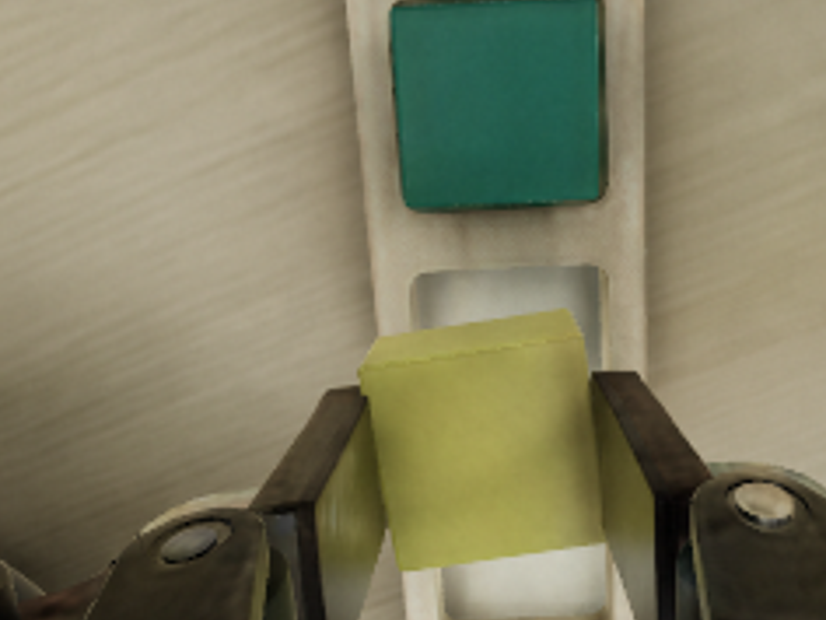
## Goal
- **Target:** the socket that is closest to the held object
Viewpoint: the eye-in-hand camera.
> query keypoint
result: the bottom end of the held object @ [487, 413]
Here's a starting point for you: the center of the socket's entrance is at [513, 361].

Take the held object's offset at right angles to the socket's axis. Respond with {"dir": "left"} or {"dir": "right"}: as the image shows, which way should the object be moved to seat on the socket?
{"dir": "right"}

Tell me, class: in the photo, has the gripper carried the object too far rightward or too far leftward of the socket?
It has carried it too far leftward.

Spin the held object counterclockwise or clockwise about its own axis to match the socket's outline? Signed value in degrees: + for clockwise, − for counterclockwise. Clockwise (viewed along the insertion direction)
5.9

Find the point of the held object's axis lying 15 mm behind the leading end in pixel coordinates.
[487, 453]

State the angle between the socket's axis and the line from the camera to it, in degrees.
19.9°

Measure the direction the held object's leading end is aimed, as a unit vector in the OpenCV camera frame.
[0.00, -0.19, 0.98]

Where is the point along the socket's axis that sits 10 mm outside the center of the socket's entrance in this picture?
[514, 379]

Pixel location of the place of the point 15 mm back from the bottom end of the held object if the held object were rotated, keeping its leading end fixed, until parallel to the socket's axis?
[486, 457]

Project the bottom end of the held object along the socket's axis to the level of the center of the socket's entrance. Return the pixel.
[488, 360]
